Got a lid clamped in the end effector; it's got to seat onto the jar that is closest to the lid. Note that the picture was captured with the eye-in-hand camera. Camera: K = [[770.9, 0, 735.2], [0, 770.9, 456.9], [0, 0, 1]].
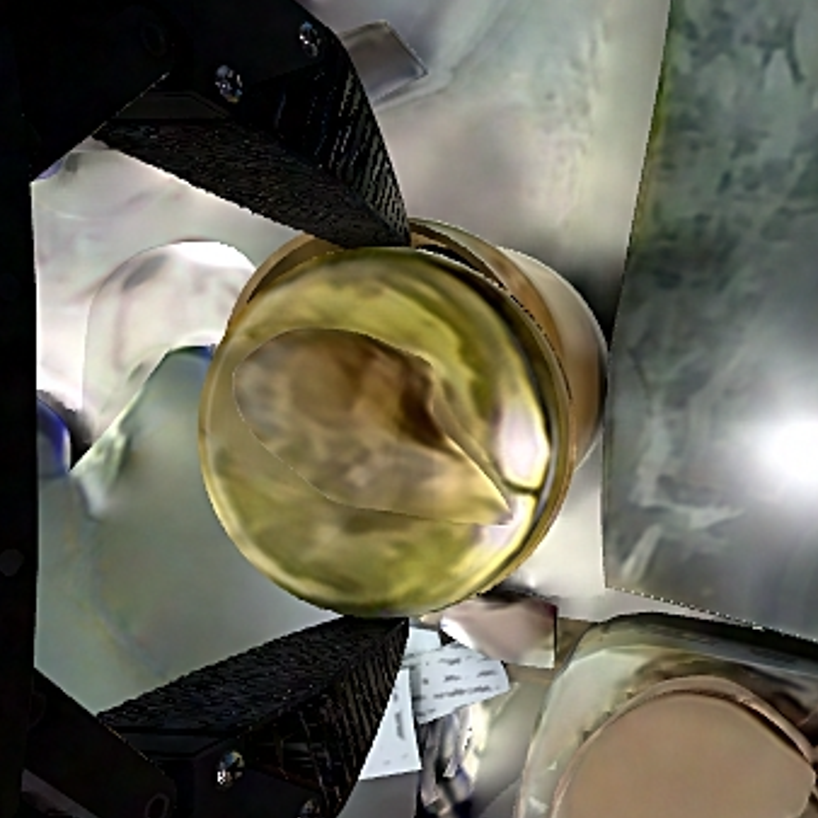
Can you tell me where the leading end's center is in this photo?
(399, 433)
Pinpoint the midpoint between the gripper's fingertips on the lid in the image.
(418, 434)
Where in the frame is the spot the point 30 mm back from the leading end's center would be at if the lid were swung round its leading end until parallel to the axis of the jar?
(326, 447)
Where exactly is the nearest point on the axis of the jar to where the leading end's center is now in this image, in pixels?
(359, 383)
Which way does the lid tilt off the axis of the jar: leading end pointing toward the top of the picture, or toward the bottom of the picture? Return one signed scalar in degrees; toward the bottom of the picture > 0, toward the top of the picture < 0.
+6
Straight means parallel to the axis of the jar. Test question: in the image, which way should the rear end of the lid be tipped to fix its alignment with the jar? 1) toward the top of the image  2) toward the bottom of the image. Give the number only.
2
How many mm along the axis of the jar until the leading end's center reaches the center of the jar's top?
8.5 mm
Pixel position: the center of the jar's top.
(377, 382)
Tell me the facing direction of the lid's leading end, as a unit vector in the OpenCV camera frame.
[0.05, -0.01, 1.00]
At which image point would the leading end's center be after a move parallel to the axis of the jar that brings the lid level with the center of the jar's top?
(415, 430)
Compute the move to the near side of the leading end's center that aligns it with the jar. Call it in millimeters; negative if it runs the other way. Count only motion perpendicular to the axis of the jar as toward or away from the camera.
-7.6
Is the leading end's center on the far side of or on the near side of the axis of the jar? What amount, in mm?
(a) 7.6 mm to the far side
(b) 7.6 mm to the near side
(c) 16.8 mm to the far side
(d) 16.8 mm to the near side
b
